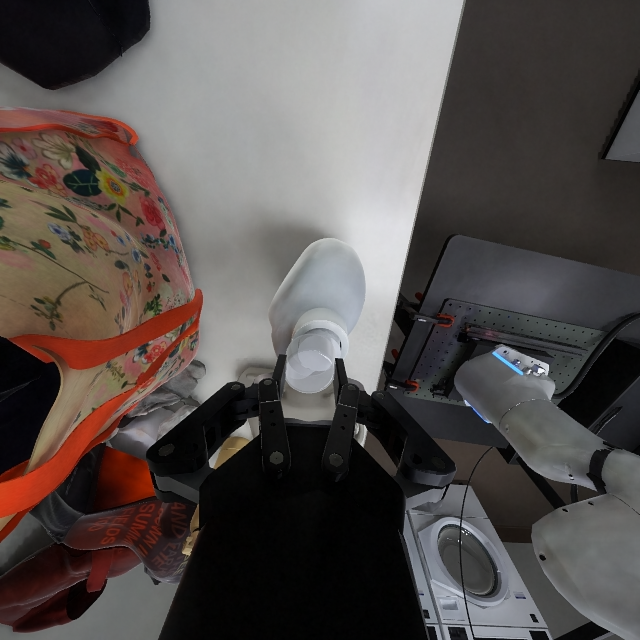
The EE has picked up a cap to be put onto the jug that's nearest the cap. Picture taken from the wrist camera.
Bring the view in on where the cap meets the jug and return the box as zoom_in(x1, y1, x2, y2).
zoom_in(240, 280, 360, 400)
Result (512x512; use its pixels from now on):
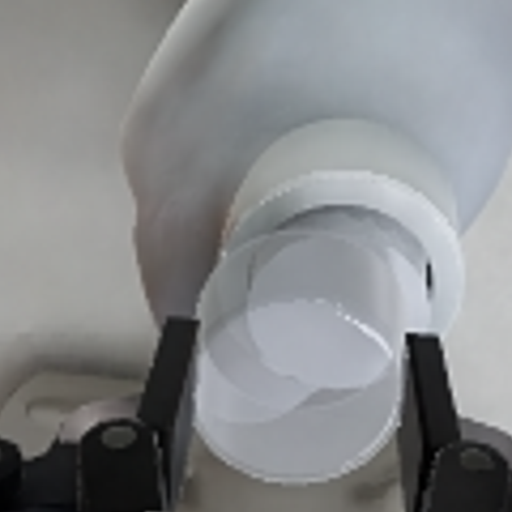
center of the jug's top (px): [338, 314]
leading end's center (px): [301, 322]
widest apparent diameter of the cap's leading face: 211 px
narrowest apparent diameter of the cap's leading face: 183 px
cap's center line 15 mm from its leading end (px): [299, 362]
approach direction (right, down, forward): [0.00, -0.43, 0.90]
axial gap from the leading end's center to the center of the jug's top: 3.3 mm
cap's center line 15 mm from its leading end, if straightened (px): [298, 365]
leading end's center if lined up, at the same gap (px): [338, 323]
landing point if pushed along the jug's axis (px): [302, 314]
